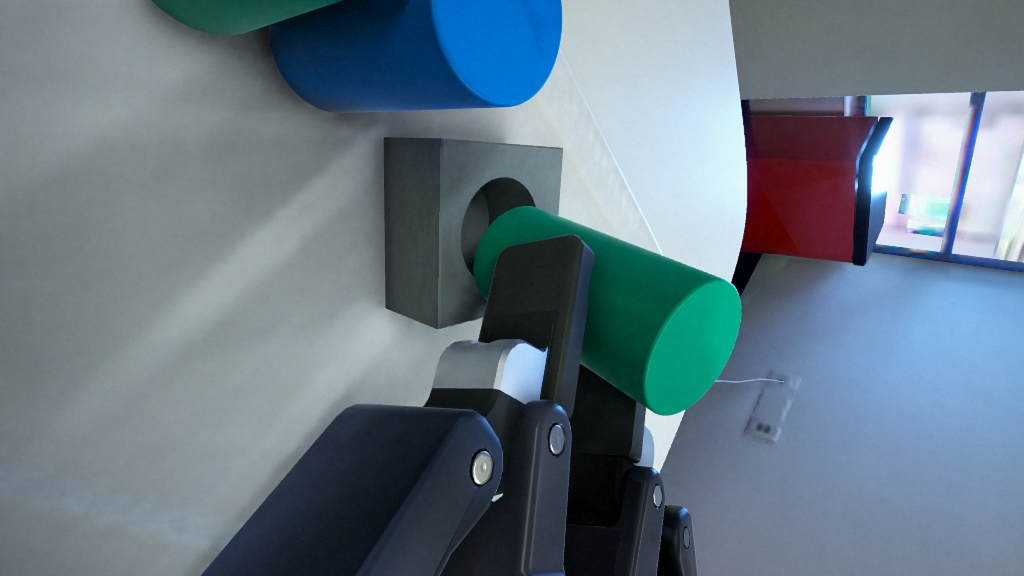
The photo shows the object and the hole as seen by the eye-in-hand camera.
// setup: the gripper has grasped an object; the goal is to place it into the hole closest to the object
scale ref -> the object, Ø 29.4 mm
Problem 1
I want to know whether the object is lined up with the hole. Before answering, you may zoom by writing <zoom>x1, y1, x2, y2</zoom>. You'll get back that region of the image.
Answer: <zoom>350, 110, 770, 530</zoom>
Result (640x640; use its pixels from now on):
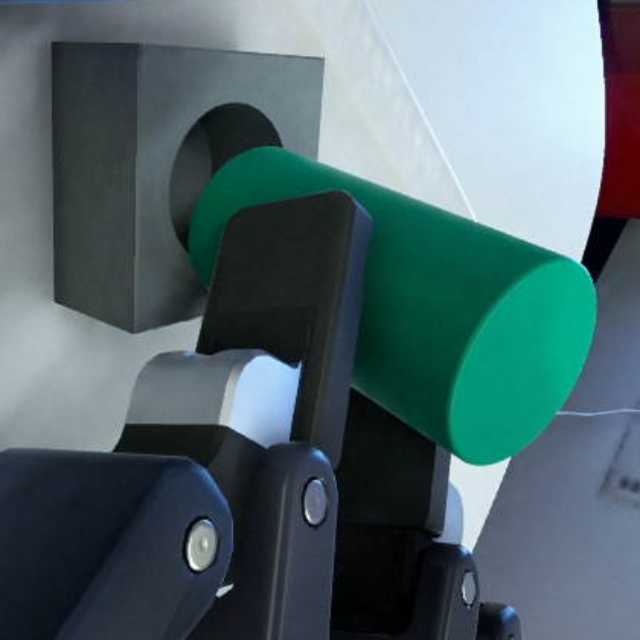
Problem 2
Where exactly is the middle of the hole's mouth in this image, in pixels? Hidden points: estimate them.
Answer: x=231, y=187
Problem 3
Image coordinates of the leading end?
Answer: x=255, y=224
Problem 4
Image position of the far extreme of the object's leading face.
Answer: x=311, y=237
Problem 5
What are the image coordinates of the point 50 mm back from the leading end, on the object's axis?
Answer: x=472, y=337
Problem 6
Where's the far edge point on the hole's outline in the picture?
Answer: x=284, y=199
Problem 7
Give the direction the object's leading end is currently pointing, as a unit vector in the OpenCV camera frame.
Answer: [-0.58, -0.35, 0.73]
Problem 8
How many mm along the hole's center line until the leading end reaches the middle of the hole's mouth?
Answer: 6.0 mm
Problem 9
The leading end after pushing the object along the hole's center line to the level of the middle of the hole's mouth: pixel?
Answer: x=232, y=219
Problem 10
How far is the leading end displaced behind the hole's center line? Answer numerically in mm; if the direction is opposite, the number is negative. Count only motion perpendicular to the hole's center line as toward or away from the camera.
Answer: 1.8
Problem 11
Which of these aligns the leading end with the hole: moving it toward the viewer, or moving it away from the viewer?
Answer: toward
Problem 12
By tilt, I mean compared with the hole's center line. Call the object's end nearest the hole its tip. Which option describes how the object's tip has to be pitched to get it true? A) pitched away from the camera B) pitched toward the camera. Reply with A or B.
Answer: B
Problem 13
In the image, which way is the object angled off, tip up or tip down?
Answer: Tip up
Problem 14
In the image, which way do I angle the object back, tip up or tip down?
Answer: Tip down
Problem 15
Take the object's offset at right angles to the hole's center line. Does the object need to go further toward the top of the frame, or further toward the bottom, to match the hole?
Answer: Further toward the top
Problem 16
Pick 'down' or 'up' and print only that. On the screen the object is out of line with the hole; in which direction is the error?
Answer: down
